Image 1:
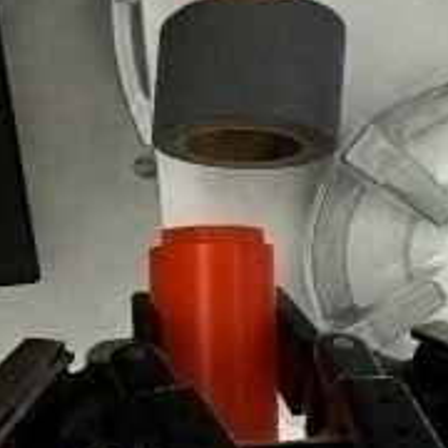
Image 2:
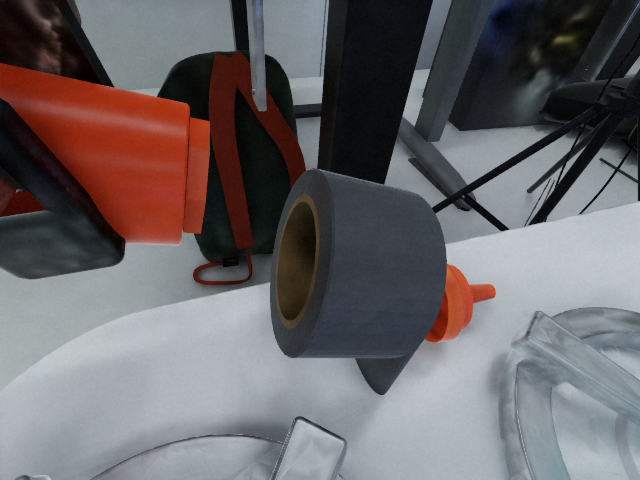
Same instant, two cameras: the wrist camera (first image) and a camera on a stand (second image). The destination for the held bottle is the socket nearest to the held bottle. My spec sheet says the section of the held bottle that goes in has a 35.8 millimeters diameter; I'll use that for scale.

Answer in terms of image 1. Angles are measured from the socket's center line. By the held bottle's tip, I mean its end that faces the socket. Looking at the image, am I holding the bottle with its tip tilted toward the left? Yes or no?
Yes
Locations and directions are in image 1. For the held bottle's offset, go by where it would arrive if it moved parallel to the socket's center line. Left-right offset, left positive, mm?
7.5 mm
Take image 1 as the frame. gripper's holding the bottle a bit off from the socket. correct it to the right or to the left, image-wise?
to the right
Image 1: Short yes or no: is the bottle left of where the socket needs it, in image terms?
Yes
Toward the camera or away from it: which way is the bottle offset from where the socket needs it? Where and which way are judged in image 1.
Toward
